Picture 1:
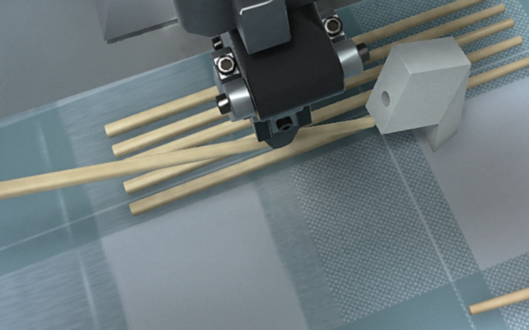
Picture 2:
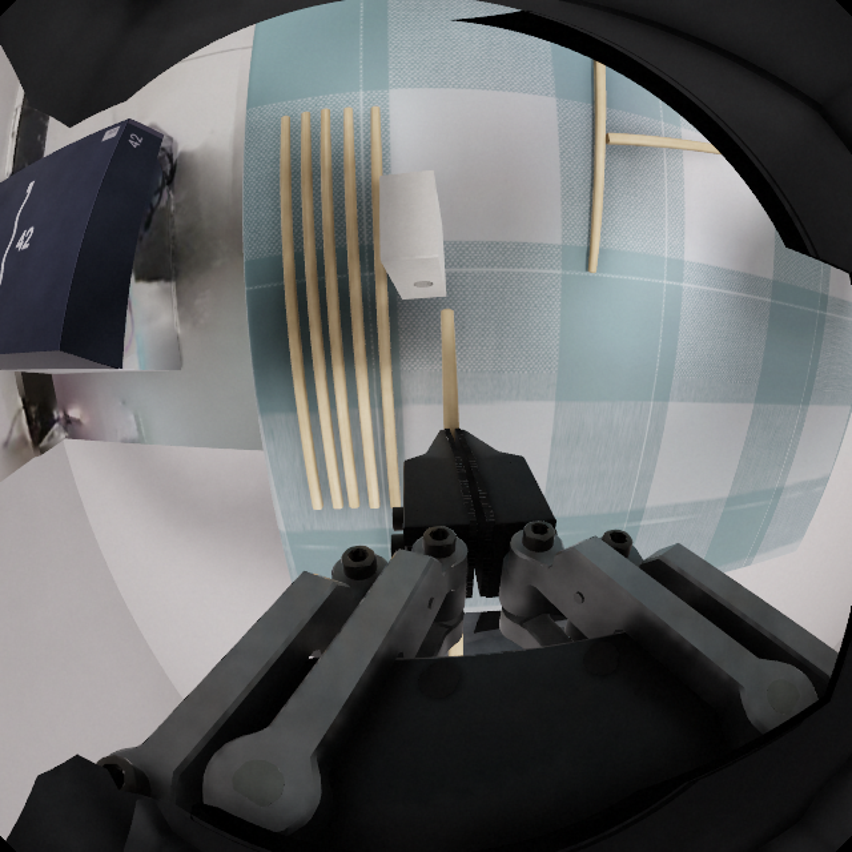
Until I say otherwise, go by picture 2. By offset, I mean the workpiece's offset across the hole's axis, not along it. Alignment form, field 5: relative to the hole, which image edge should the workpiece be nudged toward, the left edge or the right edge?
Left edge
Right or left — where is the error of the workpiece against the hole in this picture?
Right
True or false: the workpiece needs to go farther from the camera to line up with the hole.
False
